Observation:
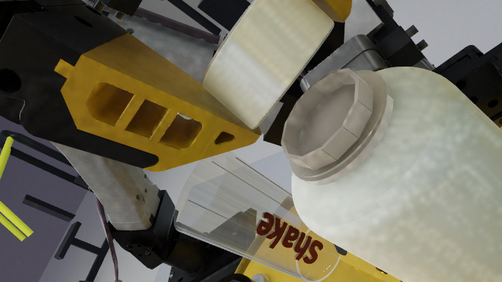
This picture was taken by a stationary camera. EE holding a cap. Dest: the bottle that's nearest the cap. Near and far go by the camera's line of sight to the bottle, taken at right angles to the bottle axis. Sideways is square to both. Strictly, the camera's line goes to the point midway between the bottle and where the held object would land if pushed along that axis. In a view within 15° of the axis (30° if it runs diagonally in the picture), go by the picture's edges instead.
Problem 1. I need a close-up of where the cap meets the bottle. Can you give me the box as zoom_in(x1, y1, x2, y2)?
zoom_in(210, 0, 440, 230)
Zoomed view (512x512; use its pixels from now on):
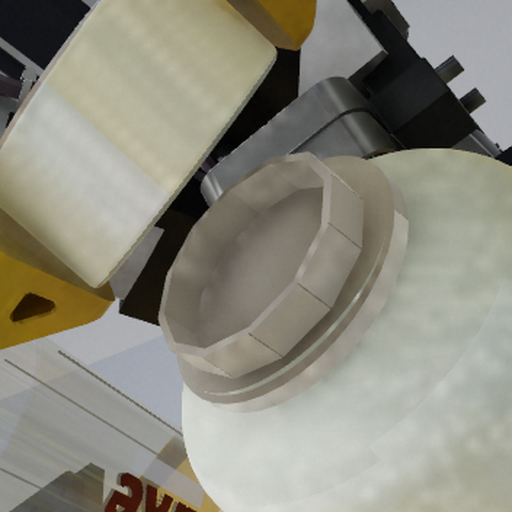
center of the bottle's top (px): (237, 253)
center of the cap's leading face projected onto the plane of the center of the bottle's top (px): (243, 219)
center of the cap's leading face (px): (186, 177)
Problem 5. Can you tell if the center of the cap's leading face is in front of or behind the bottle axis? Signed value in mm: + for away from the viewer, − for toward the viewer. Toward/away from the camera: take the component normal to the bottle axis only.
5.1
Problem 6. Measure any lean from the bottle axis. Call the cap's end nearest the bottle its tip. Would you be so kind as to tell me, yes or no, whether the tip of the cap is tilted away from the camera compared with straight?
No
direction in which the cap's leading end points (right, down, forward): [0.79, 0.61, 0.05]
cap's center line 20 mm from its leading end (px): (82, 94)
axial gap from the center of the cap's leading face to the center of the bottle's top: 12.0 mm
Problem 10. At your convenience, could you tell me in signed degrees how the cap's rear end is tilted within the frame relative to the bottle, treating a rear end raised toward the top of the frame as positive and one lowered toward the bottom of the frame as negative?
+2°
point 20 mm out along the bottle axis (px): (137, 181)
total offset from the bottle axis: 6.9 mm
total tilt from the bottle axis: 21°
